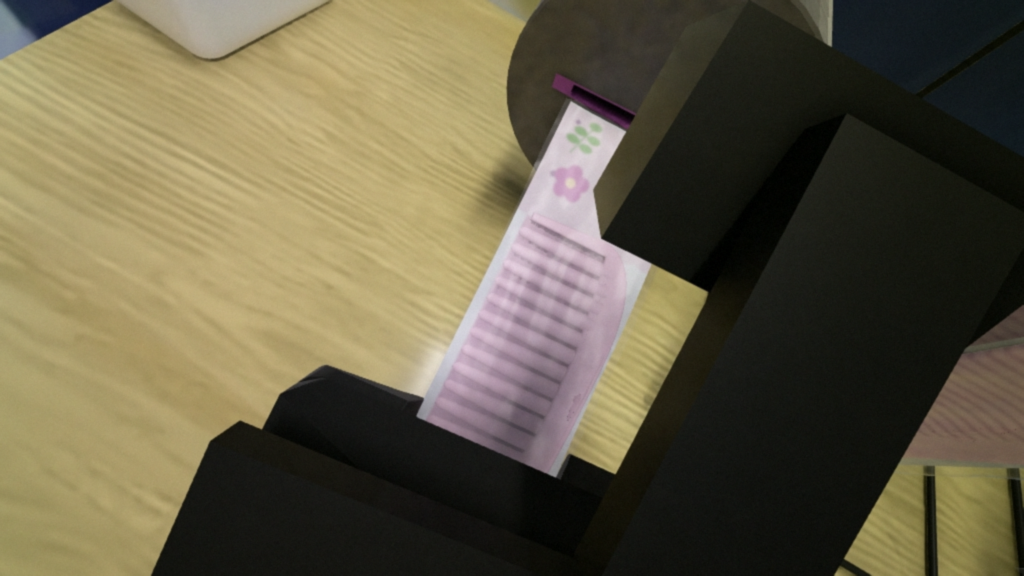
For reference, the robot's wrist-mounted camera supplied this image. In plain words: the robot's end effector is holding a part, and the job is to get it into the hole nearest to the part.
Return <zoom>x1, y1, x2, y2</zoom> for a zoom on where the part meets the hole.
<zoom>430, 0, 940, 510</zoom>
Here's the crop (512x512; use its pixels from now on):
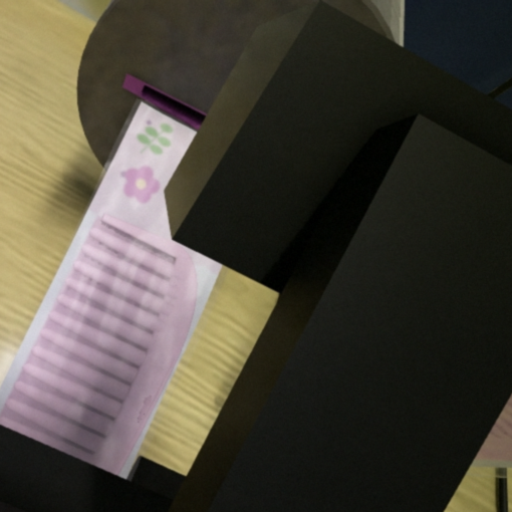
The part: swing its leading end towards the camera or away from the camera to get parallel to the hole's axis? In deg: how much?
20 degrees away
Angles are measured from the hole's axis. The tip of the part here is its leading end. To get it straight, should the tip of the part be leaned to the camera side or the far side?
Lean it 20° to the far side.
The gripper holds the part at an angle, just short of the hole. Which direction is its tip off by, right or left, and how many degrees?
Right, 5 degrees
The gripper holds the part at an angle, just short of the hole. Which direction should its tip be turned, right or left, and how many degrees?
Left, 5 degrees
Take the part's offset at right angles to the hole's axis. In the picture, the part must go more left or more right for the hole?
More right
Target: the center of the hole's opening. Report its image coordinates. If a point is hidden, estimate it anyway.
(214, 128)
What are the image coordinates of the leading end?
(208, 132)
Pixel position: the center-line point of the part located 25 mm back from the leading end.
(183, 186)
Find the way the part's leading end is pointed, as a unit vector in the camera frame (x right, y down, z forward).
[0.42, -0.90, 0.10]
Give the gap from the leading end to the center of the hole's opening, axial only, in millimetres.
3.5
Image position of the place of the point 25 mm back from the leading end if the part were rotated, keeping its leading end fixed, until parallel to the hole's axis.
(193, 175)
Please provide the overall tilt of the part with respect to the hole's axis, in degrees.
21
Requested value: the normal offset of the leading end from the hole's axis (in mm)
1.6
